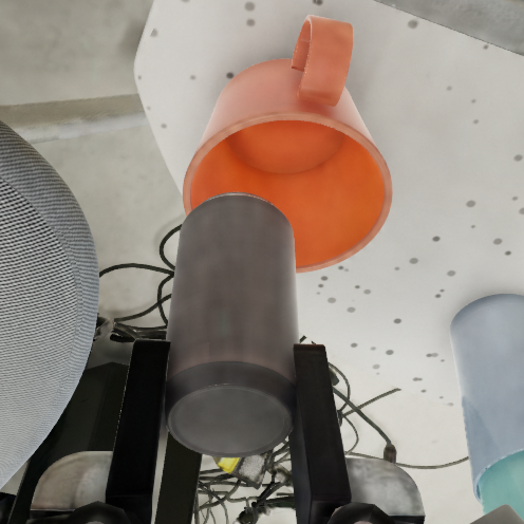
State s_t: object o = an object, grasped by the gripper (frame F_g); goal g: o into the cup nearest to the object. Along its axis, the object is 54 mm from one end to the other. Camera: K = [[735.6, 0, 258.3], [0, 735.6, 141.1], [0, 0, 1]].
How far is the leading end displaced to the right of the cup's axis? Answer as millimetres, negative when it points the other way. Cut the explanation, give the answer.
-13.0
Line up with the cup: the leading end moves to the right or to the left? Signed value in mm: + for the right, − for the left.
+13.0
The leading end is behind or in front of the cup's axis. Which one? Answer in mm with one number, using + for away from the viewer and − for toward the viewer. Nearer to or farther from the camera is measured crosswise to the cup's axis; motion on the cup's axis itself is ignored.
-8.7
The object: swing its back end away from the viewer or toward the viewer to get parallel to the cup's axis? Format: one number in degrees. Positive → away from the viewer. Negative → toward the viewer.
0
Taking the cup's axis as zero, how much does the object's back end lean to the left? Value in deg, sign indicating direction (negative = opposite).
0
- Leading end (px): [237, 228]
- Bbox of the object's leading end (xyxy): [187, 189, 287, 264]
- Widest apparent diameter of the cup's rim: 194 px
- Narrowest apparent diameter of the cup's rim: 147 px
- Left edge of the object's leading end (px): [187, 228]
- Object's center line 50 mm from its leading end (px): [230, 405]
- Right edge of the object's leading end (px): [287, 228]
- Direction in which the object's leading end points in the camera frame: [0.00, -0.58, 0.81]
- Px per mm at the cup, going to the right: 3.6
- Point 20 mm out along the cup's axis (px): [289, 252]
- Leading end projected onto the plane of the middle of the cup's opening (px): [239, 176]
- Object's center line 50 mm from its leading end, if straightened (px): [229, 406]
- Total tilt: 0 degrees
